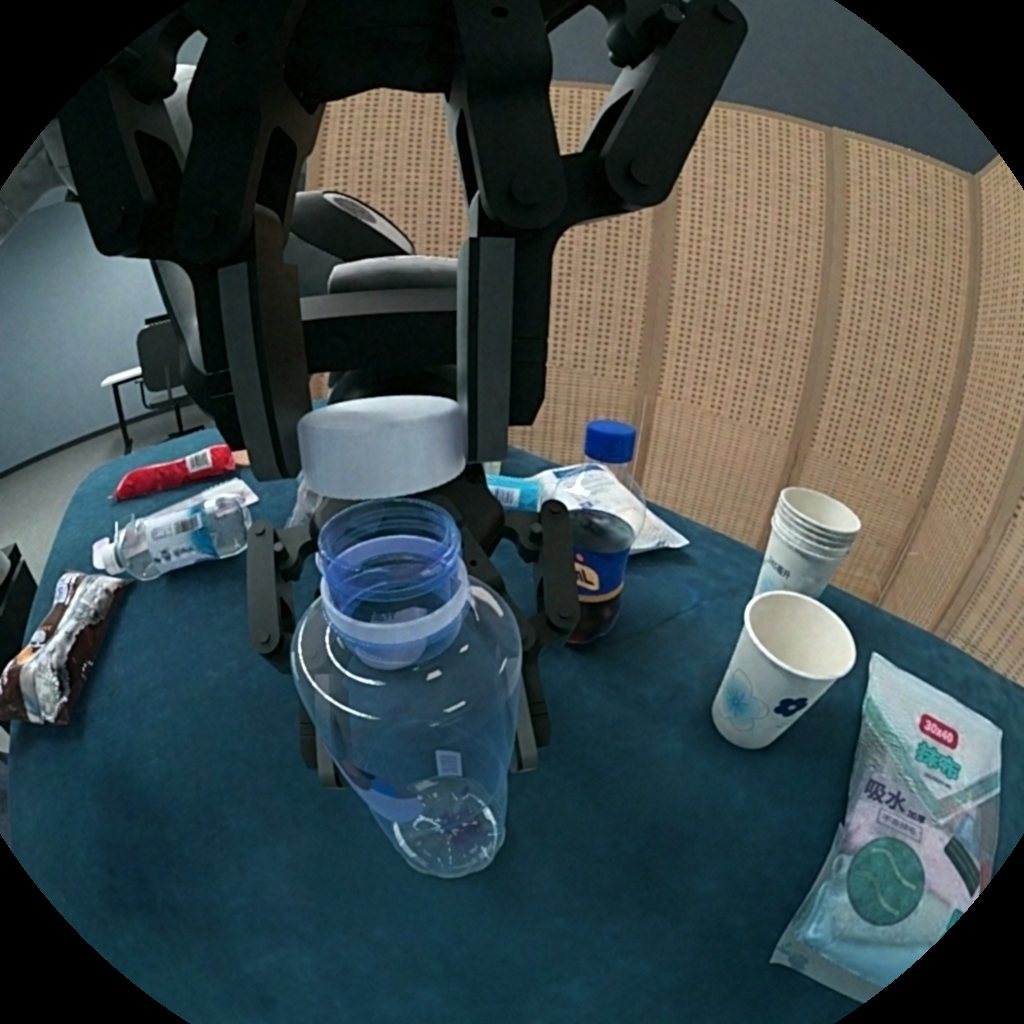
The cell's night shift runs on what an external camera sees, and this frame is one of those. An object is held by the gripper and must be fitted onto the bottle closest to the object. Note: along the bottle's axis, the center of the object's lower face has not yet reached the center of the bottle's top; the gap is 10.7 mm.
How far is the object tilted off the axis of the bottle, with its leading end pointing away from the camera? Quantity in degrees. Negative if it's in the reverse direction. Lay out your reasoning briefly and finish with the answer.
Leading end at [384, 468]
10 mm back along its center line: [379, 417]
If it were straight, that would be at [380, 418]
The difference has a component of 1.3 px farther from the camera
At about 1.46 px/mm, that's 1.3 / 1.46 = 0.9 mm
Its rear end leans asin(0.9 / 10) = 5° that way, so its leading end points closer to the camera
=> -5

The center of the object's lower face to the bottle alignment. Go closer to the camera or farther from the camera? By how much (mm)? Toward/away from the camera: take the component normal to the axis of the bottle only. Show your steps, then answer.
Leading end at [384, 468], bottle at [386, 529]
Gap along the axis ≈ 10.7 mm
Pushed straight on, it lands at [389, 516]
Its miss has a component of 12.3 px farther from the camera
Scale that way ≈ 2.5 px/mm
Offset = 12.3 / 2.5 = 4.9 mm
=> Closer, 4.9 mm
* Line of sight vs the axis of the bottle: 59°
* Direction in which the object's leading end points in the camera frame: [-0.01, 0.91, 0.41]
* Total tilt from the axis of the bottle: 5°
